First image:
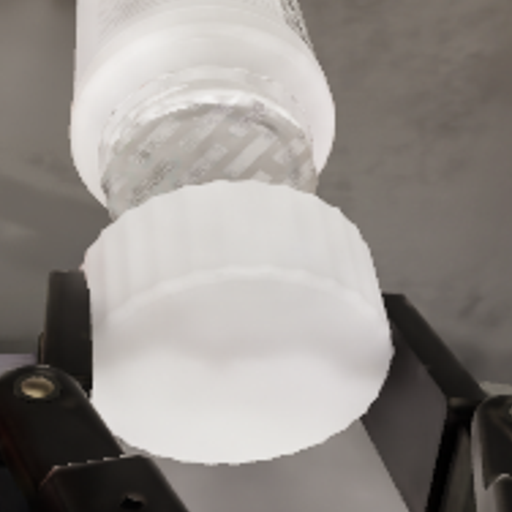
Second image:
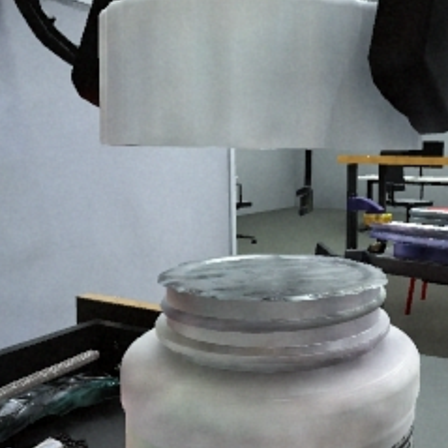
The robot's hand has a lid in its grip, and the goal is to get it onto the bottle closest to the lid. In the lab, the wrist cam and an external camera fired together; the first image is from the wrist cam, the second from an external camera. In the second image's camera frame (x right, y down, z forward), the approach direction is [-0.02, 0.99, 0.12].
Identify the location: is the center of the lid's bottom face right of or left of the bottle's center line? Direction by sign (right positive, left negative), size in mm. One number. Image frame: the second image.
-2

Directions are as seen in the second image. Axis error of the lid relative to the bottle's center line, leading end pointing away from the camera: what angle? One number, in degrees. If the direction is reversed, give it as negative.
1

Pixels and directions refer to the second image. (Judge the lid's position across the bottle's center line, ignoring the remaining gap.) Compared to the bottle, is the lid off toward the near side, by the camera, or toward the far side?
Toward the near side, 5 mm.

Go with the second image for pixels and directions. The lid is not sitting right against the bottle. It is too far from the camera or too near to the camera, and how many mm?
Too near to the camera, by 5 mm.
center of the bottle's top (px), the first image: (208, 185)
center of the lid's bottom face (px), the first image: (223, 289)
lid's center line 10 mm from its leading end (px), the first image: (229, 334)
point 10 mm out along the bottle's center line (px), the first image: (213, 221)
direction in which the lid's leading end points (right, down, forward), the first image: [-0.02, -0.66, 0.75]
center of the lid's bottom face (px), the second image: (267, 146)
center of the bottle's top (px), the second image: (276, 269)
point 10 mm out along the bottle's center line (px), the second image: (276, 215)
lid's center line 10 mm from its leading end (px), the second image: (267, 85)
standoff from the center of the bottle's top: 22 mm
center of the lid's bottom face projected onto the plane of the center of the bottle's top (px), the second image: (267, 275)
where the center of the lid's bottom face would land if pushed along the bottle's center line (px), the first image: (211, 205)
